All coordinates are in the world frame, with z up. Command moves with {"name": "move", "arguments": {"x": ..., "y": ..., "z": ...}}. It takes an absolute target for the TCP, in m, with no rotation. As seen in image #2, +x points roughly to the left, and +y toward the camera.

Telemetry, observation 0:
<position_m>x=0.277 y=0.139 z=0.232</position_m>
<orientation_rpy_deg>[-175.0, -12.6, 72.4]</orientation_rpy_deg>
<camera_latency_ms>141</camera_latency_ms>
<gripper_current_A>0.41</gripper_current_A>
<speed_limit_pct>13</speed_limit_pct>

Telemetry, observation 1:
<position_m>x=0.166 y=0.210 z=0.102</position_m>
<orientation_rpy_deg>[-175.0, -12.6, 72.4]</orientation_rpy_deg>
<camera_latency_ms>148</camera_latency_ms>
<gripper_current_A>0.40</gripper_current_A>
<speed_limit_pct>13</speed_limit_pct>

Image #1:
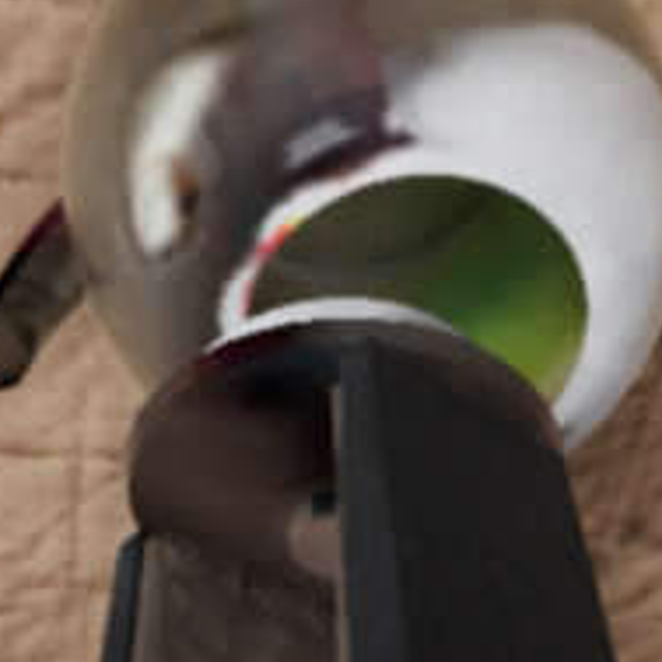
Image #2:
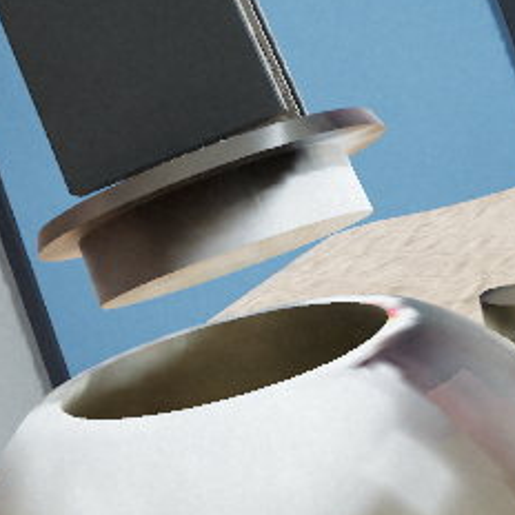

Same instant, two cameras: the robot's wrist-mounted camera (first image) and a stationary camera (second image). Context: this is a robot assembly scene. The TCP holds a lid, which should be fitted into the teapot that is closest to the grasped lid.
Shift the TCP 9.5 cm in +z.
{"name": "move", "arguments": {"x": 0.166, "y": 0.210, "z": 0.197}}
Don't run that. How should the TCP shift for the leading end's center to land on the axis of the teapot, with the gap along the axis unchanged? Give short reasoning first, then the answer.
Now at x=0.166 y=0.210 z=0.102
Move by x=0.007 y=0.008 z=0.000
x: 0.166 + 0.007 = 0.173
y: 0.210 + 0.008 = 0.218
z: 0.102 + 0.000 = 0.102
Answer: {"name": "move", "arguments": {"x": 0.173, "y": 0.218, "z": 0.102}}
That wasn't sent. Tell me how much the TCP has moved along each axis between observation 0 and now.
x=-0.111 y=0.071 z=-0.130
